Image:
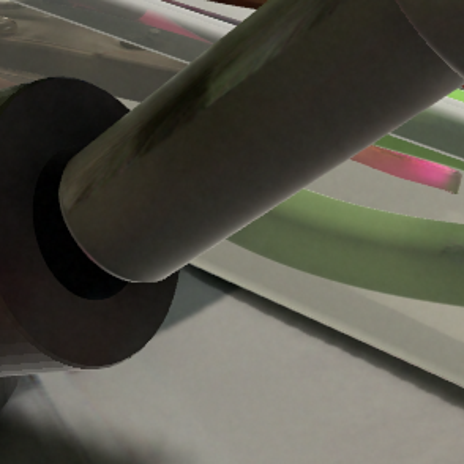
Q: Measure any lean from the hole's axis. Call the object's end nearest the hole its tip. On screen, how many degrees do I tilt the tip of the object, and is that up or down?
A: 21.5°, up
